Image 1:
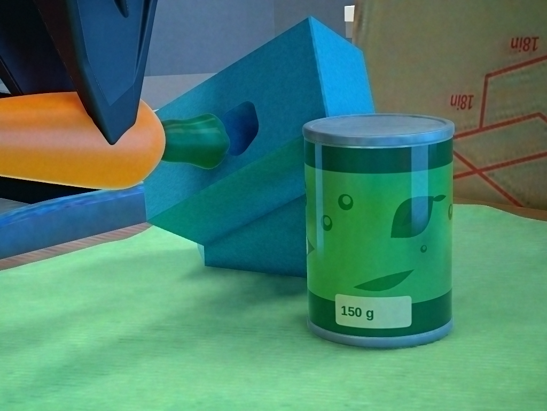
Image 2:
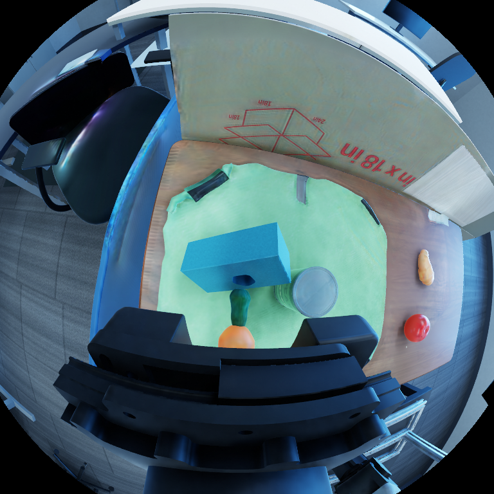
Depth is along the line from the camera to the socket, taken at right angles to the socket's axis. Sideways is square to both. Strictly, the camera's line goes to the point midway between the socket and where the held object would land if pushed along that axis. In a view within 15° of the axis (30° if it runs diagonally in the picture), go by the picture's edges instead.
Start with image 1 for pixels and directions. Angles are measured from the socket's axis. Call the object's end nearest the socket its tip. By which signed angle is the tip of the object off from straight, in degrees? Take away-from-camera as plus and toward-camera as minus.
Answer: +8°

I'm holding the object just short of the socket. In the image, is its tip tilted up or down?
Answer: Up

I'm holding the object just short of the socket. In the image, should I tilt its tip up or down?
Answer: Down

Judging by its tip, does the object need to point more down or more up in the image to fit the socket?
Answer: down

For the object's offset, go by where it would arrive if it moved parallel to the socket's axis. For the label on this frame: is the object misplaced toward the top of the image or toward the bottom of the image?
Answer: Bottom

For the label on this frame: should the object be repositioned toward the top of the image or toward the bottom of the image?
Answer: Top
